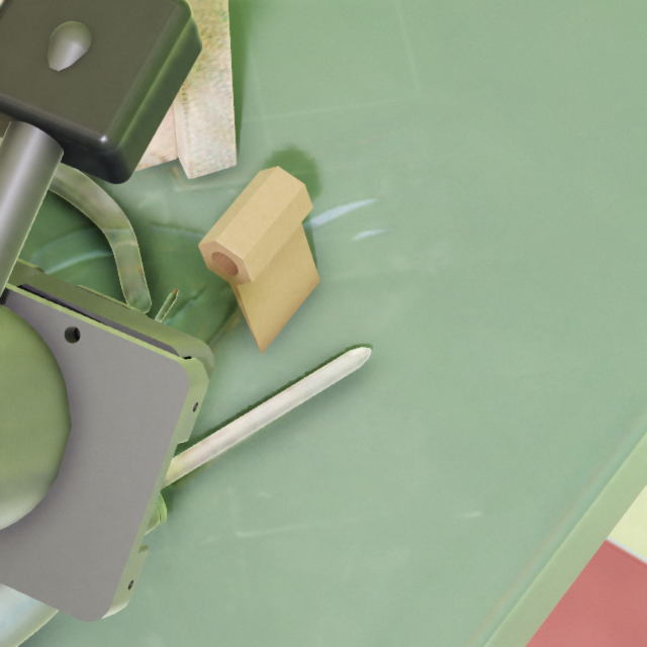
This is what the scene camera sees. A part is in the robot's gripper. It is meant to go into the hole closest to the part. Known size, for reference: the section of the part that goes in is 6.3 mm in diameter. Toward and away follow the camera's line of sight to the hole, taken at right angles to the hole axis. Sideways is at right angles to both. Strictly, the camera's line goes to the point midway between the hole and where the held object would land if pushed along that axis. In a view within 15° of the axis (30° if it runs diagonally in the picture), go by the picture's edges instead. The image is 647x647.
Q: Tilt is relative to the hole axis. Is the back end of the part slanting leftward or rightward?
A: It slants rightward.
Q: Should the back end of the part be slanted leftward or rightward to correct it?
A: It should be slanted leftward.
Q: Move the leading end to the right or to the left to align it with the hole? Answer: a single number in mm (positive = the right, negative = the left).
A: +5
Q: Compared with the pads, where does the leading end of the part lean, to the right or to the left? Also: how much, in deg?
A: 0 degrees
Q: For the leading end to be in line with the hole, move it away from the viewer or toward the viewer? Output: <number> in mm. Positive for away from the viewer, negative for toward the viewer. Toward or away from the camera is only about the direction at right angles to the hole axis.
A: 0
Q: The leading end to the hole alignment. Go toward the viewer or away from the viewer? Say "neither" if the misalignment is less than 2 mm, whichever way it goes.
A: neither
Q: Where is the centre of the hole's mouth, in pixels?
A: [224, 263]
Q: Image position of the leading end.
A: [177, 290]
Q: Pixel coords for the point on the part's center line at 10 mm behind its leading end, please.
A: [159, 317]
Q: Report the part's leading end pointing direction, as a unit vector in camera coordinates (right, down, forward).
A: [0.46, -0.77, 0.44]
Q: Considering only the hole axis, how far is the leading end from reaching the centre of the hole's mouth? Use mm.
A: 16 mm
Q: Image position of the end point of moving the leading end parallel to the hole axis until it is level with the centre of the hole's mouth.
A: [210, 250]
